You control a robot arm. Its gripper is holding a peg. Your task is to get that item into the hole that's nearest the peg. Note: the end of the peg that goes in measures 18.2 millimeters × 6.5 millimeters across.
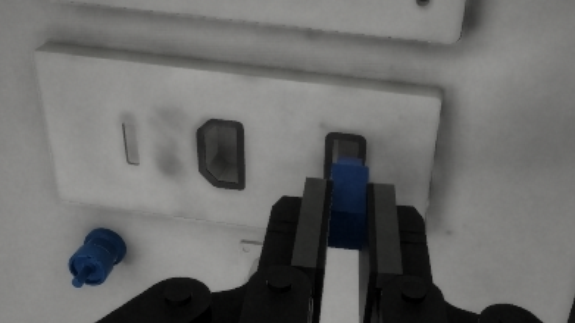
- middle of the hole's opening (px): (344,170)
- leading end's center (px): (346,188)
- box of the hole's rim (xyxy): [329, 138, 359, 200]
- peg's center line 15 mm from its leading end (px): (346,210)
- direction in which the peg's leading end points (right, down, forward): [0.00, -0.40, 0.92]
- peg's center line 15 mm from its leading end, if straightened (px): (337,218)
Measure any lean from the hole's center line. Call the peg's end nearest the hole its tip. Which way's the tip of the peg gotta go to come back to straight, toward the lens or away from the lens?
Toward
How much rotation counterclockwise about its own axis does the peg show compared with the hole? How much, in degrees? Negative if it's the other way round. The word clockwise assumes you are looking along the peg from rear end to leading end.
-2
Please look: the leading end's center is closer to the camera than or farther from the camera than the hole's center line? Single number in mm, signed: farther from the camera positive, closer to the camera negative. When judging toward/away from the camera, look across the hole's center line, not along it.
-2.4
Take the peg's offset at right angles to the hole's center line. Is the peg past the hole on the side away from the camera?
No
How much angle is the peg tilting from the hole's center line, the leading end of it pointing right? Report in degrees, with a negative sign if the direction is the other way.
-6
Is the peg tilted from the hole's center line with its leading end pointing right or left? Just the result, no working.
left
